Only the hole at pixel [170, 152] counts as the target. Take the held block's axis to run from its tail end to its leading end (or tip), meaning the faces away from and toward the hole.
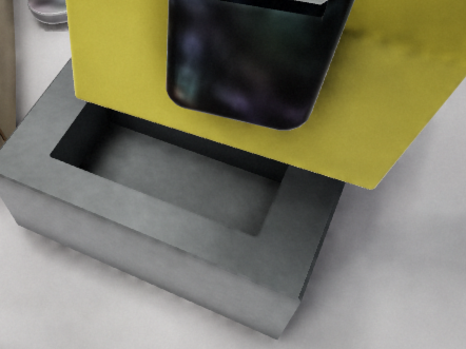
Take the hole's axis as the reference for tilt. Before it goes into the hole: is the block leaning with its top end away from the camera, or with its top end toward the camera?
away
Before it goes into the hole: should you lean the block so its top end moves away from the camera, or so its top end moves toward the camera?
toward
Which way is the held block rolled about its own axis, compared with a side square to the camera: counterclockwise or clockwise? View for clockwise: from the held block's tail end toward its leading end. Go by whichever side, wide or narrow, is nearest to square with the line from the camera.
Clockwise
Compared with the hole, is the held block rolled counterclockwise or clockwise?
Counterclockwise
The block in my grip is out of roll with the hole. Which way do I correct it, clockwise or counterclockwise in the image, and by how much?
Clockwise, by 7°.
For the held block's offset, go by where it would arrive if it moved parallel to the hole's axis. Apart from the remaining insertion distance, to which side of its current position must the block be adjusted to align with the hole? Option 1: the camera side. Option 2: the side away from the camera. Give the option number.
2
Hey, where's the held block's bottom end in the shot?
(236, 93)
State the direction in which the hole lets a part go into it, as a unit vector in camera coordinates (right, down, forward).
[0.06, 0.47, 0.88]
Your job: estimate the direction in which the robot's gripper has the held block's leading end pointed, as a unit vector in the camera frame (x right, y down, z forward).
[-0.06, 0.49, 0.87]
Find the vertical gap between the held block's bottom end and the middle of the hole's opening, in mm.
31.2 mm
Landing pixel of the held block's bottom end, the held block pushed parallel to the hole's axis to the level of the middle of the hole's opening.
(224, 181)
